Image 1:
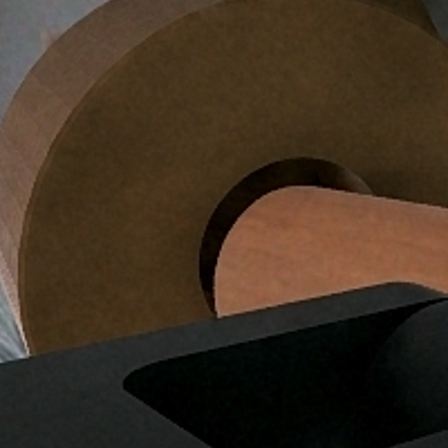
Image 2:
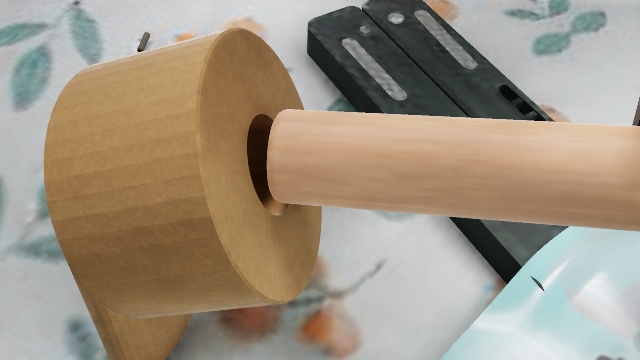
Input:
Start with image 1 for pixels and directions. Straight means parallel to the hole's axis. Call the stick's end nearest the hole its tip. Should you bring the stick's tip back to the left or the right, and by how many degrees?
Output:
The right, 16°
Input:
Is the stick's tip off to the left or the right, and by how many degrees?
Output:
The left, 16°
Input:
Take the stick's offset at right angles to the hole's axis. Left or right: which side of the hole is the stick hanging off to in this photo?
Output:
left
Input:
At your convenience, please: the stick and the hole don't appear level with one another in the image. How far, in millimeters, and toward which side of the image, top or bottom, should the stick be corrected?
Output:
Toward the top, 1.6 mm
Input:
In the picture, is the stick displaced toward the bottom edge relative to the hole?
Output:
Yes
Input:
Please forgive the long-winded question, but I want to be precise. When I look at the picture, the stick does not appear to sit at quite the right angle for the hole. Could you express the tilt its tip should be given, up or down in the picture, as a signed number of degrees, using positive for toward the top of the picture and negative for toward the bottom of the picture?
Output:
+4°
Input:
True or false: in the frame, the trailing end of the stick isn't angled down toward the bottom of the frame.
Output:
True
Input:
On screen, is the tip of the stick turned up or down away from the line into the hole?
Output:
down
